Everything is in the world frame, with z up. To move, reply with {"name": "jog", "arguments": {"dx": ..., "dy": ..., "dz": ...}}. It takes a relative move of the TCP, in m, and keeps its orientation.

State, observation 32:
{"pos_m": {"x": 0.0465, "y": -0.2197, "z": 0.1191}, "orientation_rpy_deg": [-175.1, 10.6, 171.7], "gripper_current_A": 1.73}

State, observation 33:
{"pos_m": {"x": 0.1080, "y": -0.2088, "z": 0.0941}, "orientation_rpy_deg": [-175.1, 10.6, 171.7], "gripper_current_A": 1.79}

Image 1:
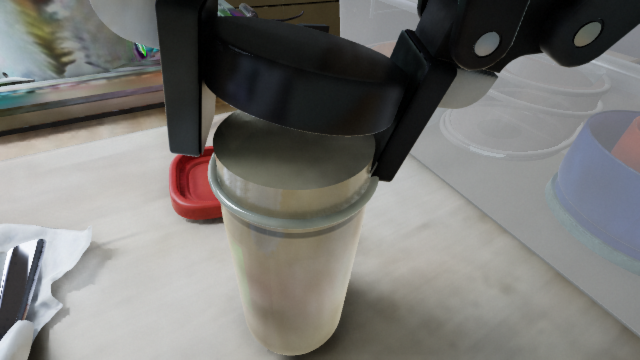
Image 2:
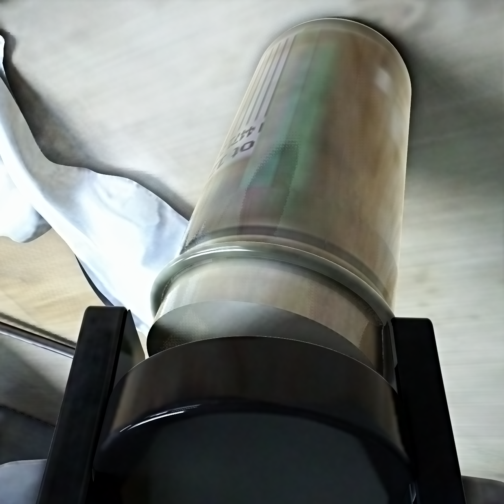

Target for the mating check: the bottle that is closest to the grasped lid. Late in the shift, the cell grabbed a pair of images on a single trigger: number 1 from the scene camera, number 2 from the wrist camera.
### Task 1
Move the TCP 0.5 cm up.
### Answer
{"name": "jog", "arguments": {"dx": 0.0000, "dy": 0.0000, "dz": 0.0050}}
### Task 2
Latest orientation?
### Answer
[-175.1, 10.6, 171.7]
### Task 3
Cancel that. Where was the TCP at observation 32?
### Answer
{"x": 0.0465, "y": -0.2197, "z": 0.1191}
